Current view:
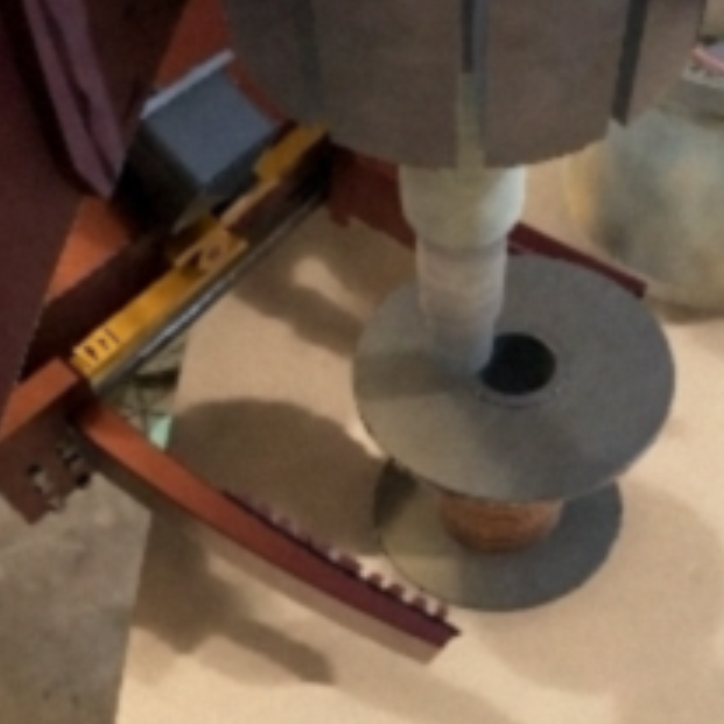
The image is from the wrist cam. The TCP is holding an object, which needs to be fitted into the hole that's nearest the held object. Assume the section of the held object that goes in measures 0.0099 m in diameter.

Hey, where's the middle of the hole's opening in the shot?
(515, 363)
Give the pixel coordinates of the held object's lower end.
(460, 351)
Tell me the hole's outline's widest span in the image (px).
81 px
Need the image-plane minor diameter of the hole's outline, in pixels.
61 px
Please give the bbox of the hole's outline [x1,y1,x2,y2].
[474, 333, 555, 394]
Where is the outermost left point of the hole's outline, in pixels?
(474, 361)
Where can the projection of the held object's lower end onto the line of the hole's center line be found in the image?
(516, 345)
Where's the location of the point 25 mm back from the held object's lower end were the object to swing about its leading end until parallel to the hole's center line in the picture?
(463, 256)
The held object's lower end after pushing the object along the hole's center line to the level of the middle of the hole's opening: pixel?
(460, 369)
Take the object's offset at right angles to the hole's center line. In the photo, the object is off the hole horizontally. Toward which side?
The left side
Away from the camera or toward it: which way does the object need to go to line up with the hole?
away
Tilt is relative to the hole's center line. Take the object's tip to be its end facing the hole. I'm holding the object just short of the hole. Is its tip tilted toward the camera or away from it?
Away from the camera.
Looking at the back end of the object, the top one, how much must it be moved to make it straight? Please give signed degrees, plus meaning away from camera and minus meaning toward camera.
+10°
